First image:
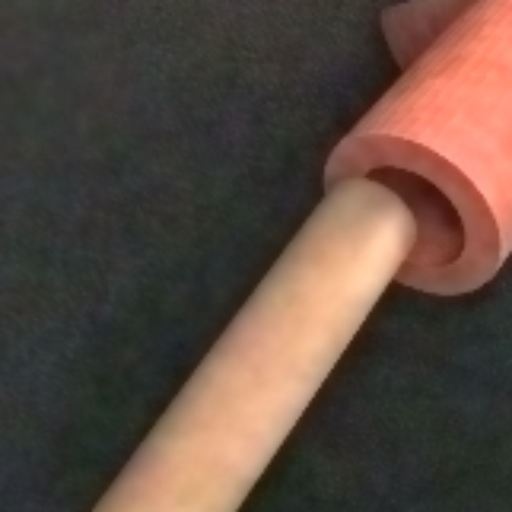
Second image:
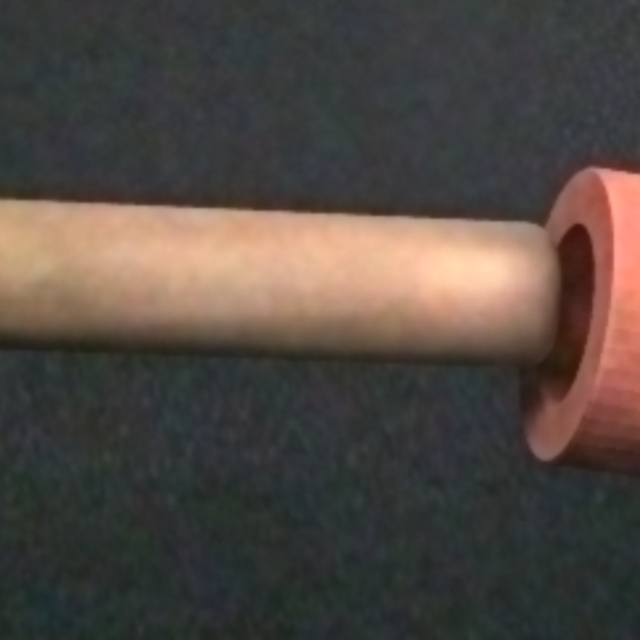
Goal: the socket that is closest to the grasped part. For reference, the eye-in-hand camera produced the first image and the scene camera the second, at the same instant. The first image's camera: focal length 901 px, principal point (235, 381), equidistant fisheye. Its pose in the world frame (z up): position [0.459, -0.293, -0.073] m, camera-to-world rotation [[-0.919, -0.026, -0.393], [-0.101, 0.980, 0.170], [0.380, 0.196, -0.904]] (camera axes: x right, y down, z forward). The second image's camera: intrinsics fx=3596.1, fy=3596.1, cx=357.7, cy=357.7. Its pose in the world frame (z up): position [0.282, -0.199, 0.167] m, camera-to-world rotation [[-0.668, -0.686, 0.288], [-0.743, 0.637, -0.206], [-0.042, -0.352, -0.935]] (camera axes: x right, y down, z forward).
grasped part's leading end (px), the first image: (377, 207)
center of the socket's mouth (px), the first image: (409, 218)
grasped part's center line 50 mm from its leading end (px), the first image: (202, 463)
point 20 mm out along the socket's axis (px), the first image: (344, 301)
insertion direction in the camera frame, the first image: [0.57, -0.70, 0.43]
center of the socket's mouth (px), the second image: (564, 314)
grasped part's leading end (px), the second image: (548, 295)
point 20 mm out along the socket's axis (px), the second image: (385, 286)
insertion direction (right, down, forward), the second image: [0.96, 0.14, 0.23]
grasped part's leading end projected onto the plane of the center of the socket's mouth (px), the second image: (554, 296)
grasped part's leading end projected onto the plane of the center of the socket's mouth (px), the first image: (379, 204)
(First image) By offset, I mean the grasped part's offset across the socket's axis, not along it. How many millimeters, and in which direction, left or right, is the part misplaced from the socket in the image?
5 mm, left
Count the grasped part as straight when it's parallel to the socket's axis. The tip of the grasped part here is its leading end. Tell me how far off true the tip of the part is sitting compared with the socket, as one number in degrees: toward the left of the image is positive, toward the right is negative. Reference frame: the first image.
4°
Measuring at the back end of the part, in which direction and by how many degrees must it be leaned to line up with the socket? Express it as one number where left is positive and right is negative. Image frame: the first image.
+4°
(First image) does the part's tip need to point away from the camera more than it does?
yes
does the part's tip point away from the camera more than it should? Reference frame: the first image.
no
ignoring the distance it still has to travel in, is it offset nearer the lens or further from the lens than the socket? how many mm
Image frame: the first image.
further from the lens, 2 mm
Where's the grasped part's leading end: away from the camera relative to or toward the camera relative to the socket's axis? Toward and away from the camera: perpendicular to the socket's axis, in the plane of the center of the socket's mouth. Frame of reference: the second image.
away
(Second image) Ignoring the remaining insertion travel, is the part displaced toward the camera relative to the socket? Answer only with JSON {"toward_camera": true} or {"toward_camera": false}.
{"toward_camera": false}
